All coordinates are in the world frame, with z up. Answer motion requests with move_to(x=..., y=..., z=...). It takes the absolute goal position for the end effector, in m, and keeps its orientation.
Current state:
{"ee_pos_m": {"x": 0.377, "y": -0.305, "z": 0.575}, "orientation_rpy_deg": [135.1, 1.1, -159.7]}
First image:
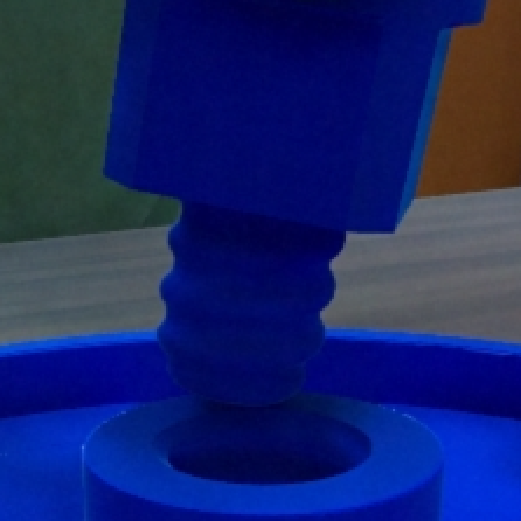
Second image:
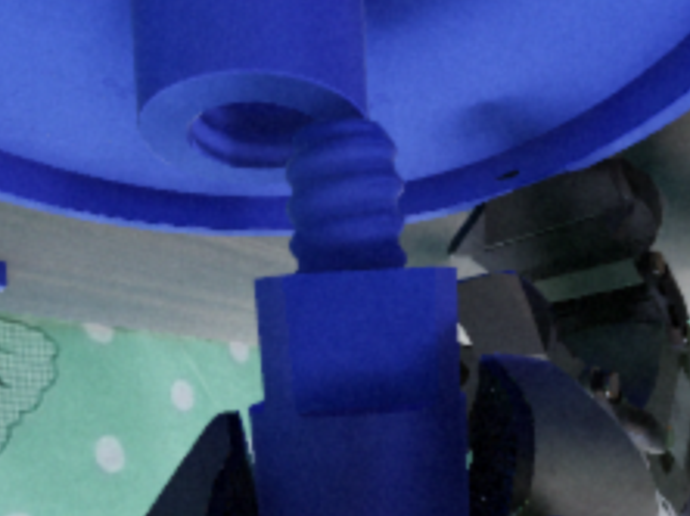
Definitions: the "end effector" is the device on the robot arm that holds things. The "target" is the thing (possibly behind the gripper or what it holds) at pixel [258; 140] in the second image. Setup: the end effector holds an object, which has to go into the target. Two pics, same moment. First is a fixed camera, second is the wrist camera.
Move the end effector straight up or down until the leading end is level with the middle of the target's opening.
move_to(x=0.377, y=-0.305, z=0.573)
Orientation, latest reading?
[135.1, 1.1, -159.7]
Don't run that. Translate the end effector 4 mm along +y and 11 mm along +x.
move_to(x=0.388, y=-0.301, z=0.575)
